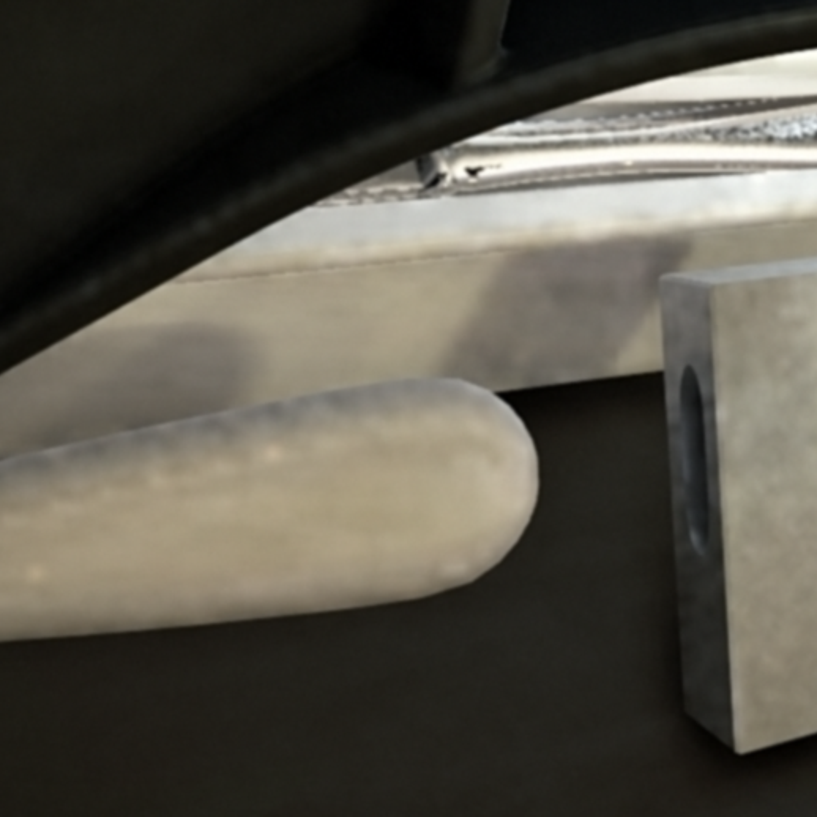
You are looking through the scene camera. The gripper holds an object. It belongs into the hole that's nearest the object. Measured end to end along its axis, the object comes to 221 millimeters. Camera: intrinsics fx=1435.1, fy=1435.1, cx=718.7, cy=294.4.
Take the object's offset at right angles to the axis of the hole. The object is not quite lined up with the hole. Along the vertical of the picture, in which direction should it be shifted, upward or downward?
Downward
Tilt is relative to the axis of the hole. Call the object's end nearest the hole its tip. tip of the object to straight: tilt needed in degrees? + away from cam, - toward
-2°
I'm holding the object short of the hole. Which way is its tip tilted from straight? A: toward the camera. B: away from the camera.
B
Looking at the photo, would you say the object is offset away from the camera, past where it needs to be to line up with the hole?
No
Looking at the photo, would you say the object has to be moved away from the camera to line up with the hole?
Yes
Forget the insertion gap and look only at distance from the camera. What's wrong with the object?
Too close to the camera.
